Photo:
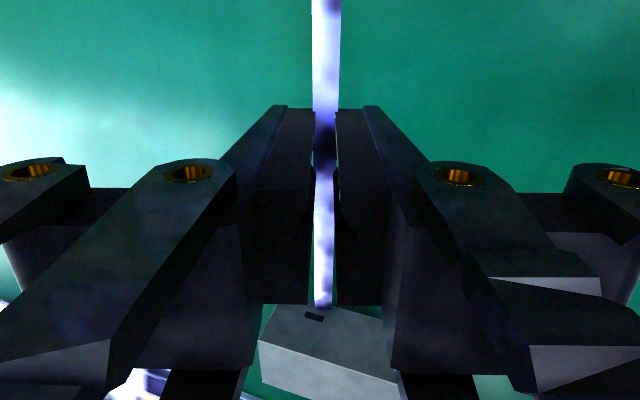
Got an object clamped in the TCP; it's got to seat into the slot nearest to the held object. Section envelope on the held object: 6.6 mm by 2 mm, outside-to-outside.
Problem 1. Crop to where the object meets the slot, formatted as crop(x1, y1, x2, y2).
crop(290, 250, 390, 350)
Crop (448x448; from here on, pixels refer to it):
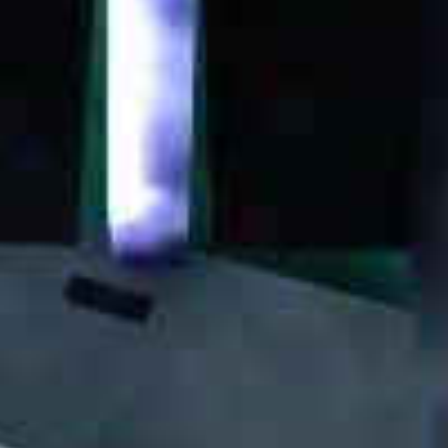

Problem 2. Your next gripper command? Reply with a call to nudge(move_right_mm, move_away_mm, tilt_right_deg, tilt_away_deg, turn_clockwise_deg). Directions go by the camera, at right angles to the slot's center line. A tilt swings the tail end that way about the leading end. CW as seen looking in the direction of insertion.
nudge(-3.4, -3.8, 1, 0, 16)
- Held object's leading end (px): (149, 259)
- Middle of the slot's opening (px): (108, 299)
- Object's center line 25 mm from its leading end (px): (151, 56)
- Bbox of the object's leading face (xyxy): [110, 248, 187, 270]
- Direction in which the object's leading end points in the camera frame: [0.00, 0.80, 0.59]

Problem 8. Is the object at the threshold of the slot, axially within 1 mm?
Yes
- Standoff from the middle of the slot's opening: 0.6 mm
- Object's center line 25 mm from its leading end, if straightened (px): (159, 56)
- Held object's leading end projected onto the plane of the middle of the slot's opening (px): (149, 263)
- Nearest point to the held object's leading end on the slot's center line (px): (108, 294)
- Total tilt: 1°
